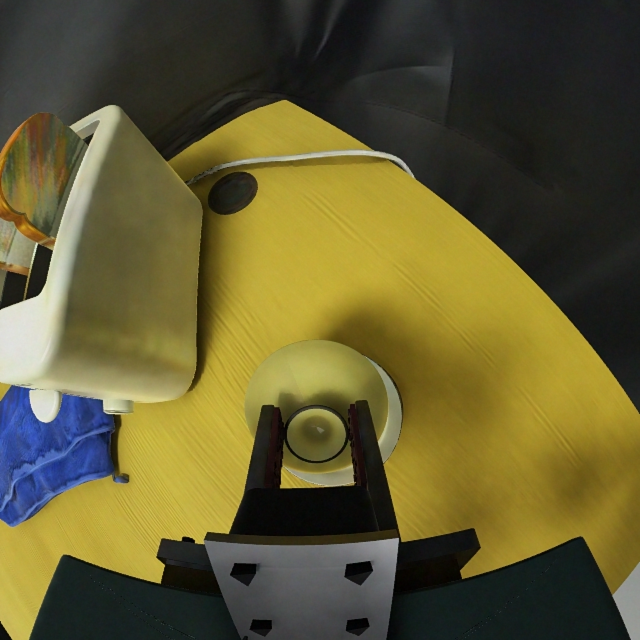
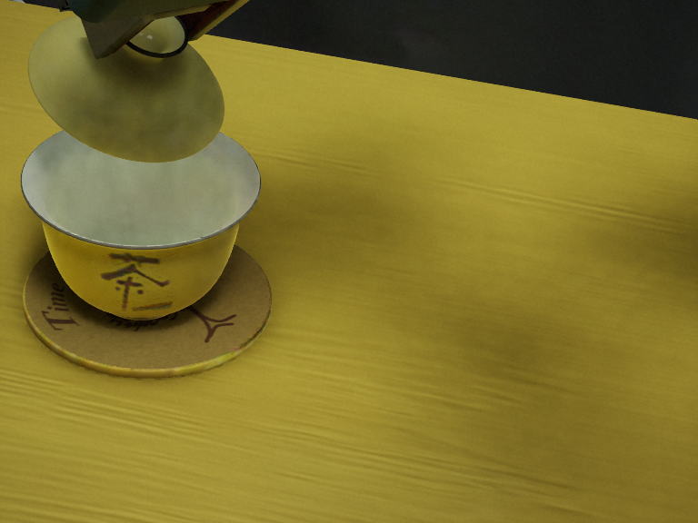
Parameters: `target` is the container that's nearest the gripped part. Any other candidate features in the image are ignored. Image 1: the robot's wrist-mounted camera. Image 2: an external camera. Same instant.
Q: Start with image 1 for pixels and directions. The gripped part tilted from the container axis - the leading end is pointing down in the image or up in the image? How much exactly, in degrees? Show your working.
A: Leading end at (316, 410)
30 mm back along its center line: (316, 434)
If it were straight, that would be at (305, 412)
The difference has a component of 22.2 px down in the image
At about 2.32 px/mm, that's 22.2 / 2.32 = 9.6 mm
Its tail end leans asin(9.6 / 30) = 19° that way, so its leading end points up in the image
So: Up, 19°
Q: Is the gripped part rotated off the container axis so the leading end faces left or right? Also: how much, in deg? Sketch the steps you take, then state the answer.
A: Leading end at (316, 410)
30 mm back along its center line: (316, 434)
If it were straight, that would be at (305, 412)
The difference has a component of 9.7 px right
At about 2.33 px/mm, that's 9.7 / 2.33 = 4.2 mm
Its tail end leans asin(4.2 / 30) = 8° that way, so its leading end points left
So: Left, 8°
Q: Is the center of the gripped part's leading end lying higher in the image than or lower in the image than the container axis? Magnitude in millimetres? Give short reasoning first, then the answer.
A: Leading end at (316, 410), container at (330, 417)
Gap along the axis ≈ 37.7 mm
Pushed straight in, it lands at (325, 409)
Its miss has a component of 8.5 px up in the image
Scale that way ≈ 1.57 px/mm
Offset = 8.5 / 1.57 = 5.4 mm
So: Higher, 5.4 mm
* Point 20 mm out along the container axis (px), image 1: (326, 419)
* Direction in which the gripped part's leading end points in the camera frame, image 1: [-0.01, -0.07, 1.00]
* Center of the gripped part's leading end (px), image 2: (126, 88)
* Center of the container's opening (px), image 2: (141, 178)
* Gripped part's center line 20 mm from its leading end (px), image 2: (142, 49)
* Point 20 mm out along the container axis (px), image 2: (141, 133)
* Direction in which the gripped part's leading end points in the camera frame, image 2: [-0.36, 0.63, 0.69]
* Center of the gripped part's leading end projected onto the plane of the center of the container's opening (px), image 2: (126, 173)
